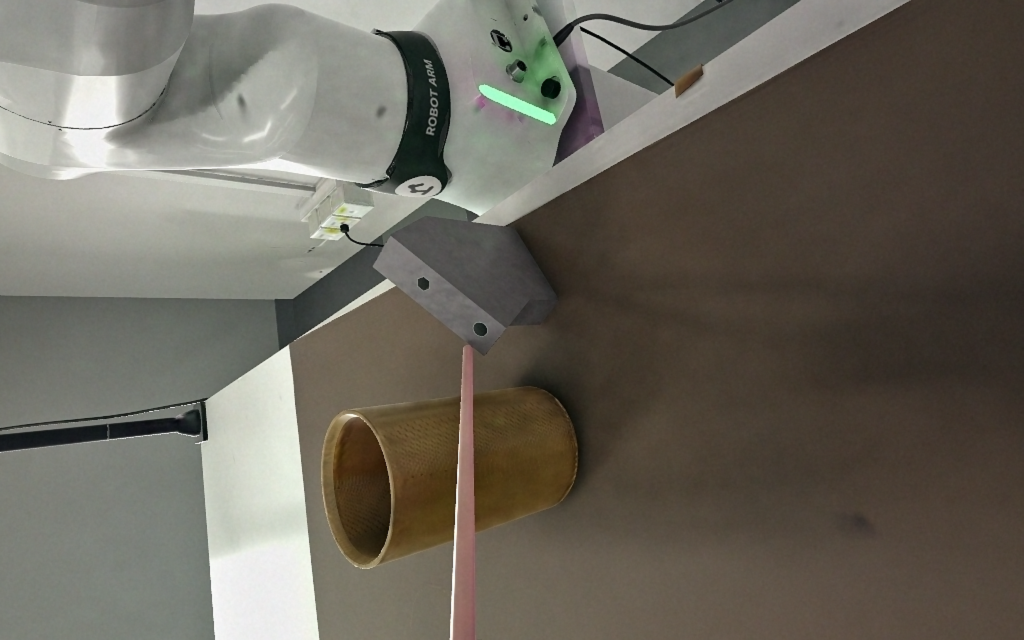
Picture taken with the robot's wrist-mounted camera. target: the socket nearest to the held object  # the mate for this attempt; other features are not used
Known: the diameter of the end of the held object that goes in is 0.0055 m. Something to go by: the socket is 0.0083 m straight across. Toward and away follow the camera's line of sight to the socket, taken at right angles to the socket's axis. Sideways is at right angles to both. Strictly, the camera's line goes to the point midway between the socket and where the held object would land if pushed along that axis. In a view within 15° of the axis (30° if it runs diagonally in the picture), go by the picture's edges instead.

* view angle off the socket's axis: 33.3 degrees
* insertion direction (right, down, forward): [0.32, -0.40, 0.86]
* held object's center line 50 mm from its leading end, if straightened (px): [428, 392]

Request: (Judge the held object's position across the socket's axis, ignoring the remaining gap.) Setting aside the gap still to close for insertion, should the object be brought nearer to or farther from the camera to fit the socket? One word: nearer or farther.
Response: nearer

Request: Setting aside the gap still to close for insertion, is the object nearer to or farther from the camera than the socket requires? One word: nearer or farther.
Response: farther
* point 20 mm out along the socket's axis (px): [466, 344]
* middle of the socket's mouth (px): [480, 329]
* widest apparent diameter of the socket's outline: 15 px
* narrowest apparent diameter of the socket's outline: 12 px
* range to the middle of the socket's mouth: 31.9 cm
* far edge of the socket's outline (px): [476, 334]

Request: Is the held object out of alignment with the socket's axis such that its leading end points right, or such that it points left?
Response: left

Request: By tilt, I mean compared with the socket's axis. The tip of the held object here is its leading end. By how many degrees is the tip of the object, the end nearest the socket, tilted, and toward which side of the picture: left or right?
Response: 19.0° to the left
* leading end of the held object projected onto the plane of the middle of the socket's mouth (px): [470, 345]
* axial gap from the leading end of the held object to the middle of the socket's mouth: 4 mm
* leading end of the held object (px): [467, 347]
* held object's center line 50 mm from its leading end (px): [466, 399]
